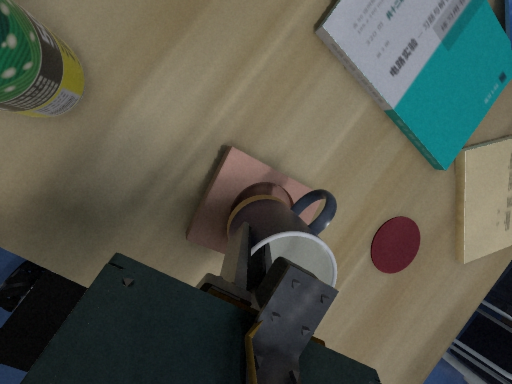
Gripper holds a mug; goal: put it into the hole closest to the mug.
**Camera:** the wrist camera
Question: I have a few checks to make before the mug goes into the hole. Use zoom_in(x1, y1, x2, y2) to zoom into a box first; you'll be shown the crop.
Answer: zoom_in(170, 150, 330, 310)
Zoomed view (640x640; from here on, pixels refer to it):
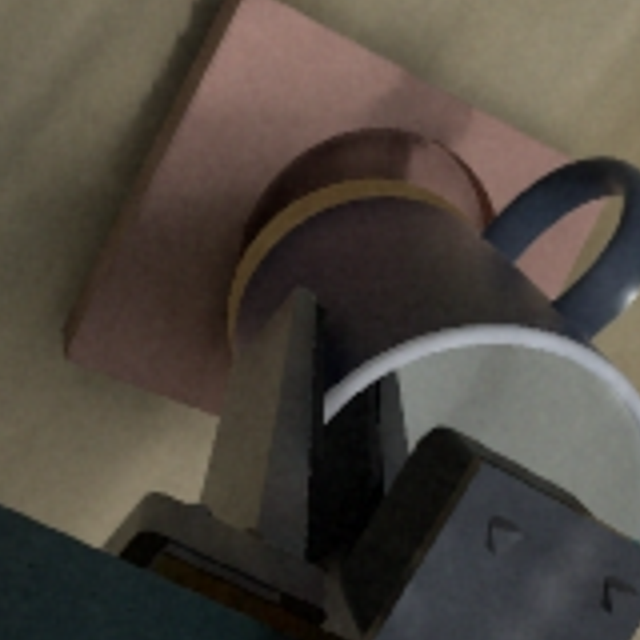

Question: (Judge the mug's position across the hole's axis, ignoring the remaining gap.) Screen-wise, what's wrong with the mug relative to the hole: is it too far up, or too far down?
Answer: It's too far down on the screen.

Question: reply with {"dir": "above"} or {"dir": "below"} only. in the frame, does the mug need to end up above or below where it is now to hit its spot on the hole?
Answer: {"dir": "above"}

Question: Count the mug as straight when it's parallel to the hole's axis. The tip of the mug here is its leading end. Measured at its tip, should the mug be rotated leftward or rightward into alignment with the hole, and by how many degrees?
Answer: Leftward, 6°

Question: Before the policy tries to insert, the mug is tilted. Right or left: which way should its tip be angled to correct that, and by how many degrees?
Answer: Left, 6 degrees

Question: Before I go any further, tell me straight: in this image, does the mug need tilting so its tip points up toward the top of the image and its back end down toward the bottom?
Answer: No

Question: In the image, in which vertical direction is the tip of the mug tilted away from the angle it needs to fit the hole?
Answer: Up

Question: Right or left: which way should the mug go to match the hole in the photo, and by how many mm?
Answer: Right, 4.3 mm

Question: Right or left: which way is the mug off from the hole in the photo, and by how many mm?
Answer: Left, 4.3 mm
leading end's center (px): [366, 311]
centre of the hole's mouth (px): [373, 264]
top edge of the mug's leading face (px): [368, 178]
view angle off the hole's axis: 24°
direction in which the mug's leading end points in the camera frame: [-0.17, -0.25, 0.95]

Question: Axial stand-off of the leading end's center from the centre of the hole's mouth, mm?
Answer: Hard to tell at this size: about 0 to 18 mm. A closer look would help.
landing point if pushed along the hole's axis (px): [359, 303]
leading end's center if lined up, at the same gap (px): [381, 270]
